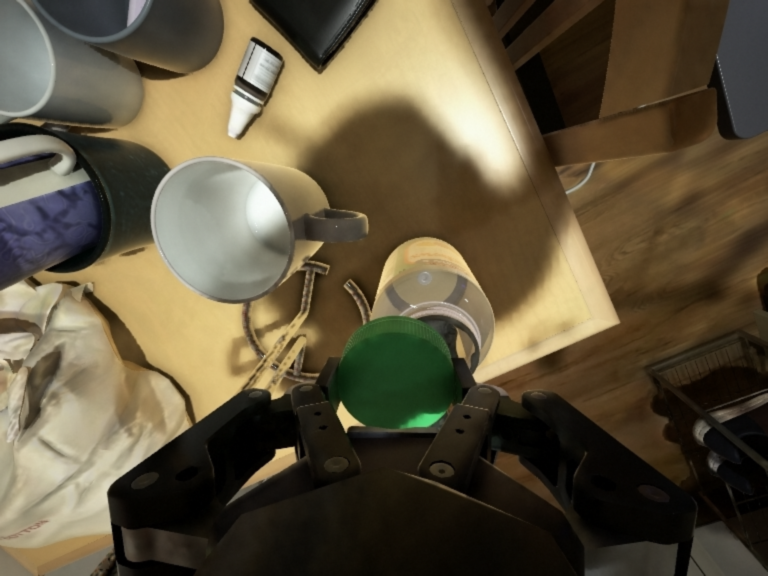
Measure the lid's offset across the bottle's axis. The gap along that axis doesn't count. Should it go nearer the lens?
Yes
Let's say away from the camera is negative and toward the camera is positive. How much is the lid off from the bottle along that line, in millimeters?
-2.1 mm
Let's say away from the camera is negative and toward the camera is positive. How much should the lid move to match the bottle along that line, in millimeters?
+2.1 mm
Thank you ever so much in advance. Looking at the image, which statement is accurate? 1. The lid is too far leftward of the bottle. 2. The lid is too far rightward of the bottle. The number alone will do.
1
